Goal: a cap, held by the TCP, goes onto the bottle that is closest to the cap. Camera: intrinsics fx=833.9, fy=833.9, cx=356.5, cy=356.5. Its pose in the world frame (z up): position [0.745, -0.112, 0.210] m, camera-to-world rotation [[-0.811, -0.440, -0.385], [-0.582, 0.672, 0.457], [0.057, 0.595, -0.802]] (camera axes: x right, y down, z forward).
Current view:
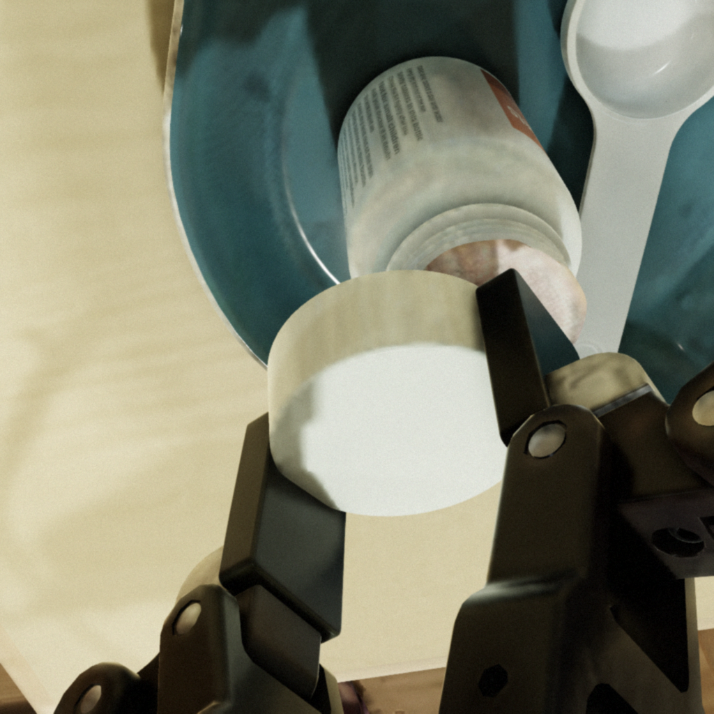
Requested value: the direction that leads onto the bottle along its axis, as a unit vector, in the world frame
[0.00, 0.00, -1.00]
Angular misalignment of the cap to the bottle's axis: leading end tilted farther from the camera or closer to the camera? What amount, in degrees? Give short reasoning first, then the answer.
If it were straight, the cap would be seen about 38° from end-on
It's seen about 47° from end-on
Its rear end leans 47 - 38 = 9° farther from the camera, so its leading end points closer to the camera
Answer: closer, 9 deg
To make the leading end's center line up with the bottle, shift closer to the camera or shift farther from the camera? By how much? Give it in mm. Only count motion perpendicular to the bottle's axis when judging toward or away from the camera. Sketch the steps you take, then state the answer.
Leading end at [393, 366], bottle at [488, 323]
Gap along the axis ≈ 14.3 mm
Pushed straight on, it lands at [386, 320]
Its miss has a component of 26.6 px closer to the camera
Scale that way ≈ 4.3 px/mm
Offset = 26.6 / 4.3 = 6.2 mm
Answer: farther, 6.2 mm
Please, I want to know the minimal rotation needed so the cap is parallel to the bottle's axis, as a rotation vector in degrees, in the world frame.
[6, 7, 0]
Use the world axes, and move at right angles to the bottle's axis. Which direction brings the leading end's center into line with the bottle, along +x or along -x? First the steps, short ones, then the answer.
Move right ≈ 18.5 mm, along [-0.64, -0.77, 0.00]
Move farther from the camera ≈ 6.2 mm, along [-0.77, 0.64, 0.00]
x: 18.5 × -0.64 + 6.2 × -0.77 = -16.6 mm
Answer: -x
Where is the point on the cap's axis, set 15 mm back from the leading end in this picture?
[404, 432]
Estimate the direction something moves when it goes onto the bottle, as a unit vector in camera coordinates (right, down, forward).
[-0.06, -0.59, 0.80]
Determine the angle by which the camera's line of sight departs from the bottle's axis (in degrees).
36 deg
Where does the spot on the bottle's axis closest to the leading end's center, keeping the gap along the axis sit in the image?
[503, 368]
